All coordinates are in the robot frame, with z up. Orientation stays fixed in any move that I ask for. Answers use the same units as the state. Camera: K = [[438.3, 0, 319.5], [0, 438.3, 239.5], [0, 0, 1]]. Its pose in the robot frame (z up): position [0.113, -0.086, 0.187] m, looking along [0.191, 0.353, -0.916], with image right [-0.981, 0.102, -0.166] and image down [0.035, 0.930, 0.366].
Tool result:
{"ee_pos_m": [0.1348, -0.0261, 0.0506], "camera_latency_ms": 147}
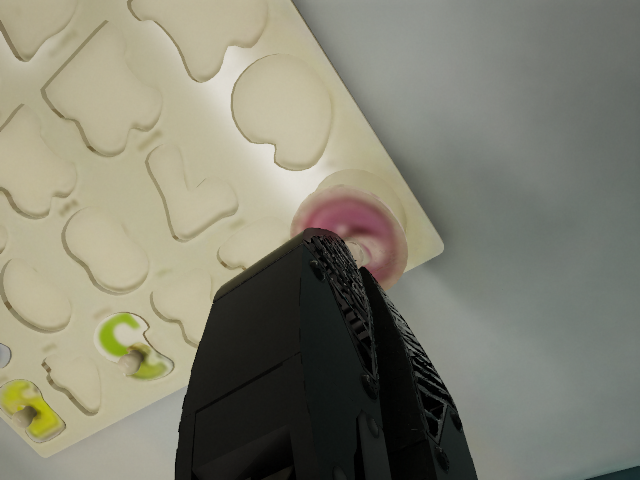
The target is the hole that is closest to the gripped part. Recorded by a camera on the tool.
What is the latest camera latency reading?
147 ms
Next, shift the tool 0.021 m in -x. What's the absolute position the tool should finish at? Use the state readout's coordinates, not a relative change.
[0.1138, -0.0261, 0.0506]
